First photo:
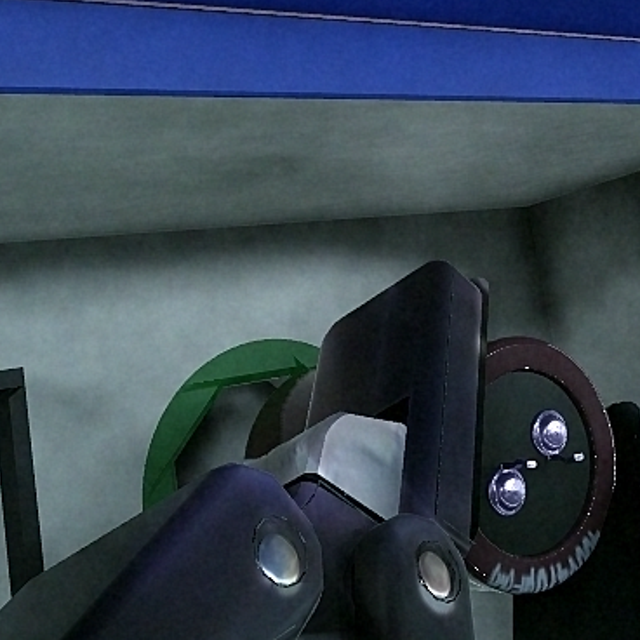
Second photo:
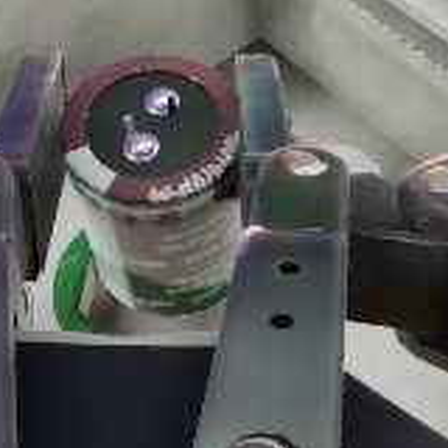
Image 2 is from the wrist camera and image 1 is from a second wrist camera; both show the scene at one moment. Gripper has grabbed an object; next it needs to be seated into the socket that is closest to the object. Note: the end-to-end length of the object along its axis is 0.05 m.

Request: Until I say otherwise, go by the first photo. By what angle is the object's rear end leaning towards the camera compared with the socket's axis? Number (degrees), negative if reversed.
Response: 1

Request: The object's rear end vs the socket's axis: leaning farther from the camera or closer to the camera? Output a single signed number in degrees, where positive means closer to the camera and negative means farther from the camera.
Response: 1

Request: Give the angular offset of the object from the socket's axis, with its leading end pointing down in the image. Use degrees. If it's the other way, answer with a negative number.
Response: -2

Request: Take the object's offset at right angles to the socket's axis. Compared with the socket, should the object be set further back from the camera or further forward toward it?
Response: Further forward

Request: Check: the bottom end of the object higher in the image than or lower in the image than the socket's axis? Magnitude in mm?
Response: 2 mm higher
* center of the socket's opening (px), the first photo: (280, 484)
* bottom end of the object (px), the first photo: (330, 466)
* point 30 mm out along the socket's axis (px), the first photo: (396, 474)
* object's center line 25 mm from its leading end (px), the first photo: (428, 463)
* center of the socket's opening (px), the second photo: (159, 285)
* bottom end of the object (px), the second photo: (172, 252)
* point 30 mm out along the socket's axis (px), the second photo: (144, 208)
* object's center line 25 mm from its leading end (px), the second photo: (162, 189)
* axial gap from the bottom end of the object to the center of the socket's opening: 6 mm
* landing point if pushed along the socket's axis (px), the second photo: (175, 267)
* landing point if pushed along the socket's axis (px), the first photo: (307, 468)
